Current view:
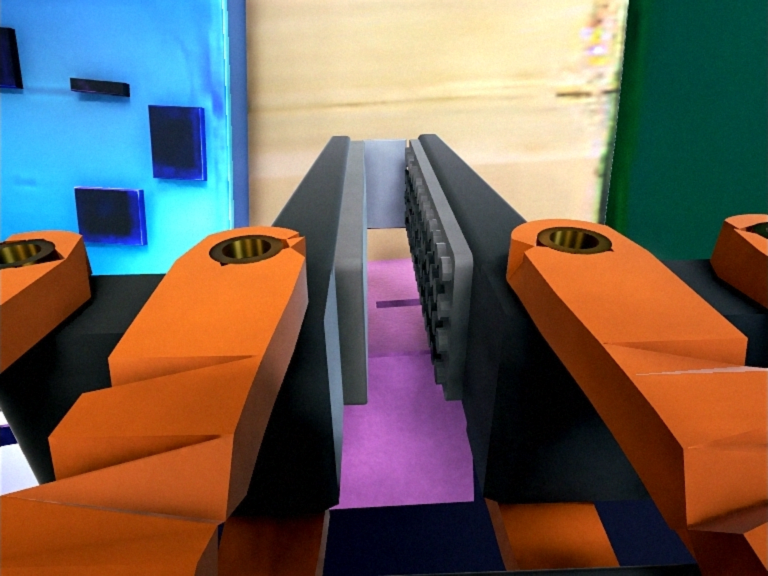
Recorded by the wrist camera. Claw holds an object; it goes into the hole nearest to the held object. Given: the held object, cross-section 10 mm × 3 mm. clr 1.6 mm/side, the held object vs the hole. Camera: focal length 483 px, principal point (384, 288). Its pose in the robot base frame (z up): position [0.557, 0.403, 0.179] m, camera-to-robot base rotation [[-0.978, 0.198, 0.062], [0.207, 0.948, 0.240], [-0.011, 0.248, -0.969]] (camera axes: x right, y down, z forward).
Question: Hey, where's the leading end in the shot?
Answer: (385, 227)
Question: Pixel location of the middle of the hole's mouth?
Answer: (401, 303)
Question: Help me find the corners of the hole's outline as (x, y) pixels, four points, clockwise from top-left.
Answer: (375, 301), (426, 298), (428, 304), (375, 308)
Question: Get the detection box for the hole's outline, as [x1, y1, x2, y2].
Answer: [375, 298, 428, 308]
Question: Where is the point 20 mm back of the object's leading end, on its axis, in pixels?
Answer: (384, 139)
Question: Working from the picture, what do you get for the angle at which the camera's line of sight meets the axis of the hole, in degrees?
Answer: 74 degrees
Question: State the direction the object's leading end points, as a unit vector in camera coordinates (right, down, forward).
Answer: [0.02, 0.97, 0.24]
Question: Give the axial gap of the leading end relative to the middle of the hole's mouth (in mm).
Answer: 20 mm
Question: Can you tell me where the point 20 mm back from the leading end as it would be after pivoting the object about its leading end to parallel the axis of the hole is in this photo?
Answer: (379, 139)
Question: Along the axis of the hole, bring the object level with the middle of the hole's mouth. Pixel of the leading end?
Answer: (391, 309)
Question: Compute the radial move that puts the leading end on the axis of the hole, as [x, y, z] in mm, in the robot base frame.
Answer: [-2.5, 0.3, -5.0]
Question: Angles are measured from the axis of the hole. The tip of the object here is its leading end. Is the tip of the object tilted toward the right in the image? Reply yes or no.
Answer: no
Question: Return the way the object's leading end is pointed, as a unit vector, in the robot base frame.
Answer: [0.19, 0.98, 0.00]
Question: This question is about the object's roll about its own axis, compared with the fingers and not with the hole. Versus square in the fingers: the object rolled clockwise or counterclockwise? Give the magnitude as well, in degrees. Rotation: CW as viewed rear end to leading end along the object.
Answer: Counterclockwise, 1 degree
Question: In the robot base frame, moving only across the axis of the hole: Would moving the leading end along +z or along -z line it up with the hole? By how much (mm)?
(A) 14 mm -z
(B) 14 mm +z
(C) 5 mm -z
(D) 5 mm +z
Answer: C
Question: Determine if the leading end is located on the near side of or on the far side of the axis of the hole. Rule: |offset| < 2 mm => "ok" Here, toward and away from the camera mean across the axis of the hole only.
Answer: Near side
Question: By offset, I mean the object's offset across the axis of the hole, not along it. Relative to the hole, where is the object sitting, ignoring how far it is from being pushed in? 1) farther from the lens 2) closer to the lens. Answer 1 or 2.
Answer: 2
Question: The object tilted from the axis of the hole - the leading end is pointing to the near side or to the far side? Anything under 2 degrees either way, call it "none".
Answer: none
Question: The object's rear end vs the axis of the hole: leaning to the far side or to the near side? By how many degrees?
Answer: 0 degrees
